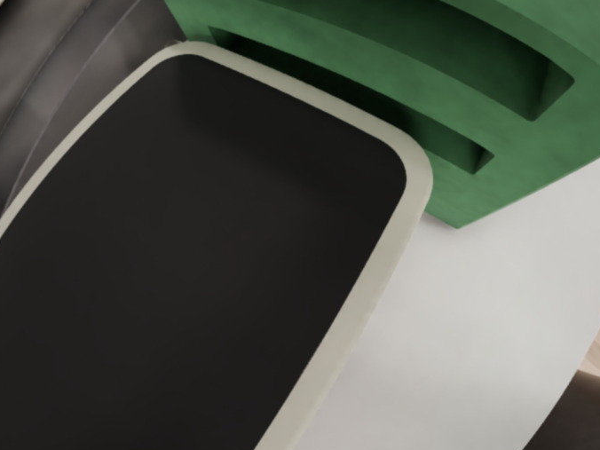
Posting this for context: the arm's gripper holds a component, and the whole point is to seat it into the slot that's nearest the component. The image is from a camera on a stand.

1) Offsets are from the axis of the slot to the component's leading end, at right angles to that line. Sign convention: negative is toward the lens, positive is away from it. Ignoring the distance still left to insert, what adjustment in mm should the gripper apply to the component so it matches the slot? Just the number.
-4
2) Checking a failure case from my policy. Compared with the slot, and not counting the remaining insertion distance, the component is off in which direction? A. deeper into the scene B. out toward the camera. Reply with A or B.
A
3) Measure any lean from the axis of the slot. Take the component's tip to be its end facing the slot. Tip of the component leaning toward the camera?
No
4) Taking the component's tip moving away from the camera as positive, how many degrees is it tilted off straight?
15.1°
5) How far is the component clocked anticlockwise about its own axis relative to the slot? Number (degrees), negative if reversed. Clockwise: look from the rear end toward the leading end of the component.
-0.7
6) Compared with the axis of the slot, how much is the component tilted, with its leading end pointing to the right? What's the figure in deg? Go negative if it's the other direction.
6.1
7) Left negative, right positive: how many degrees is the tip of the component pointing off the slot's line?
6.1°
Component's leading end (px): (295, 96)
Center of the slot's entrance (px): (337, 90)
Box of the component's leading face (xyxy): [197, 36, 423, 171]
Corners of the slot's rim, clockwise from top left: (206, 24), (496, 154), (472, 175), (222, 56)
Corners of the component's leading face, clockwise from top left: (197, 36), (423, 139), (405, 171), (205, 71)
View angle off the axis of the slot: 63.1 degrees
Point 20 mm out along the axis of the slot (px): (293, 158)
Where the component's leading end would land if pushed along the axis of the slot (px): (307, 79)
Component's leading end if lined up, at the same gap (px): (325, 107)
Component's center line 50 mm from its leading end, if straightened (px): (184, 277)
